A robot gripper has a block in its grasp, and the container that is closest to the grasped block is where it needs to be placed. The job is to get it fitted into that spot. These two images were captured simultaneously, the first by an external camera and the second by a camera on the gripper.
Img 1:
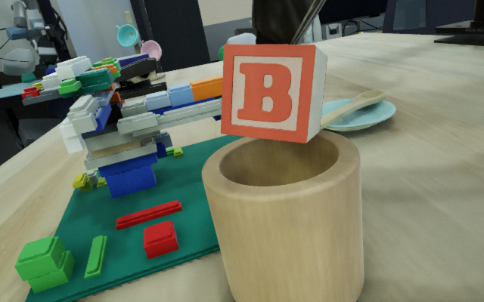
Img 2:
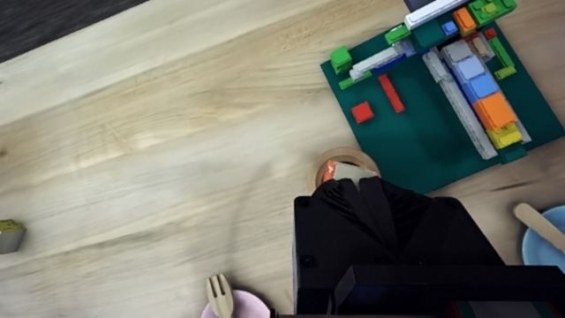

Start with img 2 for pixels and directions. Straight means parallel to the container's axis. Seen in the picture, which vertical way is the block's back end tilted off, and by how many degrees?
Down, 11°
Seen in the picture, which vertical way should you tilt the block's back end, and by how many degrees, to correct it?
Up, 11°
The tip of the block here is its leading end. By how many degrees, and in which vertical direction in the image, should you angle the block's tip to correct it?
11° down
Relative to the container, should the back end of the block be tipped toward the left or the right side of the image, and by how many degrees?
Toward the left side, 12 degrees
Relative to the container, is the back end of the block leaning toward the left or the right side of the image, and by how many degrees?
Toward the right side, 12 degrees
